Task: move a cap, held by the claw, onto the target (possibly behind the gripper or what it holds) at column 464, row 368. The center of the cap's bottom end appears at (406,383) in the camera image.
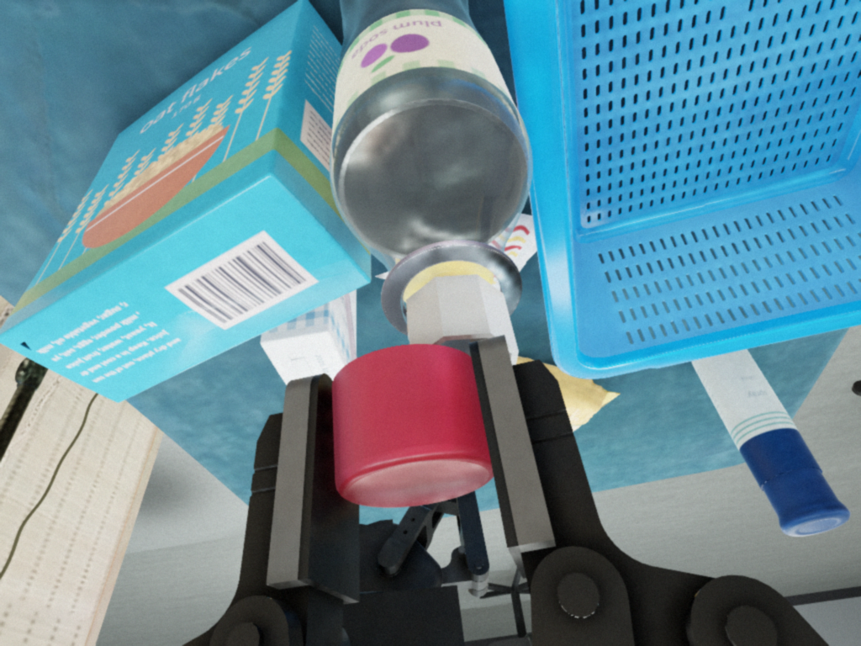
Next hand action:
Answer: Swing the cap's back end 8.3° to the near side, pivoting on its leading end. Move the cap 12.2 mm right and 4.9 mm to the far side. Then guide it straight on.
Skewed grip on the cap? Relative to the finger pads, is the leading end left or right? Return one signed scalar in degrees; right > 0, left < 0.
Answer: -1.4
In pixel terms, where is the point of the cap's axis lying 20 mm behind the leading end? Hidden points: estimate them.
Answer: (418,481)
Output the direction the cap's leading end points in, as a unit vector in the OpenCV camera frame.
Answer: [-0.13, -0.83, 0.55]
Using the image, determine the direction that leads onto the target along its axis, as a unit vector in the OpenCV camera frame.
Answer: [-0.09, -0.74, 0.66]
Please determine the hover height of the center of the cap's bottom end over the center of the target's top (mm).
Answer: 5.3 mm
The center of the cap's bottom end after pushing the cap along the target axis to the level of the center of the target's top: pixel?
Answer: (404,362)
